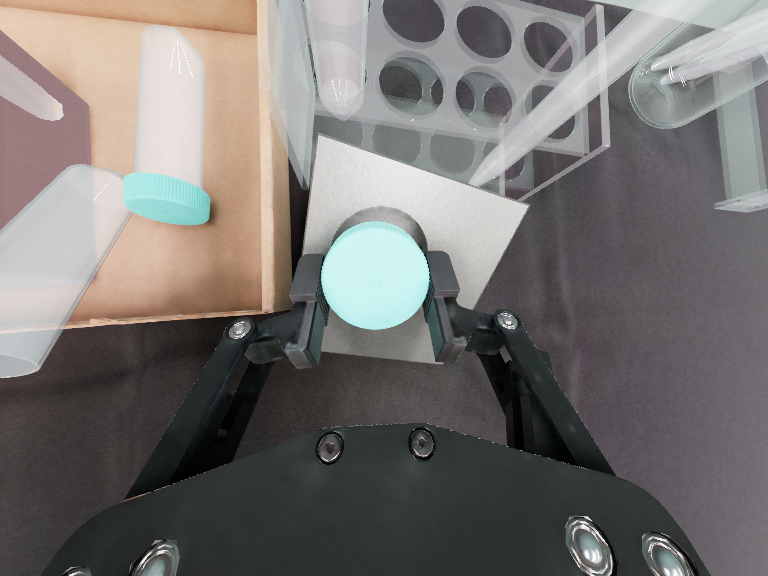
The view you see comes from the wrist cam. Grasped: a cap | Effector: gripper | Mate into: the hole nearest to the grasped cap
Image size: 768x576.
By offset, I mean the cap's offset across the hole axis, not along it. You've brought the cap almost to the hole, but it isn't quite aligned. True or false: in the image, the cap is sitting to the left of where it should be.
True
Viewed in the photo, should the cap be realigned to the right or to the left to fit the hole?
Right
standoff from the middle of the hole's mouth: 12.3 mm
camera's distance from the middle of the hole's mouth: 9.4 cm
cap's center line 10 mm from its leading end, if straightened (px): [378, 284]
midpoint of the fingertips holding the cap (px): [375, 277]
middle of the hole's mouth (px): [380, 257]
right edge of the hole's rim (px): [427, 244]
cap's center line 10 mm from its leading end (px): [375, 280]
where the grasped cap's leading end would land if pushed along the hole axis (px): [372, 259]
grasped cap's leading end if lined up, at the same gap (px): [384, 270]
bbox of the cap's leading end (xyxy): [326, 221, 423, 314]
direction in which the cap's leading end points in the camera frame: [-0.05, -0.35, 0.93]
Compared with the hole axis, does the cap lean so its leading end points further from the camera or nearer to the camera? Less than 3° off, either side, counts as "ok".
further
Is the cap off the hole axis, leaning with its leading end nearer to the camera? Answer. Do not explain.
no
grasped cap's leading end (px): [375, 271]
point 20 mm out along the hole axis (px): [387, 279]
